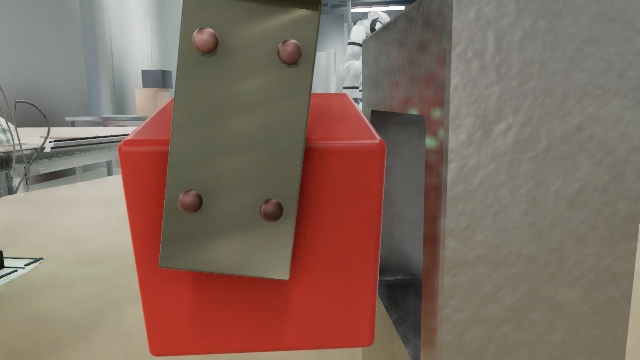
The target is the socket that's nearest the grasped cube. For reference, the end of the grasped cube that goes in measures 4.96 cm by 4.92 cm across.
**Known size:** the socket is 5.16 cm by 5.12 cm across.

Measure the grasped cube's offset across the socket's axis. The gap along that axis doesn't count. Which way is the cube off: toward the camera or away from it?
Away from the camera, 5.7 mm.
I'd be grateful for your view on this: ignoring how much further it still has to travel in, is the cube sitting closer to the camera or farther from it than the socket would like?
farther
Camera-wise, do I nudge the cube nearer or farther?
nearer
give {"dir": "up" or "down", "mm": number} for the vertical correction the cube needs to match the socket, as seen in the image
{"dir": "down", "mm": 3.4}
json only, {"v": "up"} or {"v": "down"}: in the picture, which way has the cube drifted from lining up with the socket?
{"v": "up"}
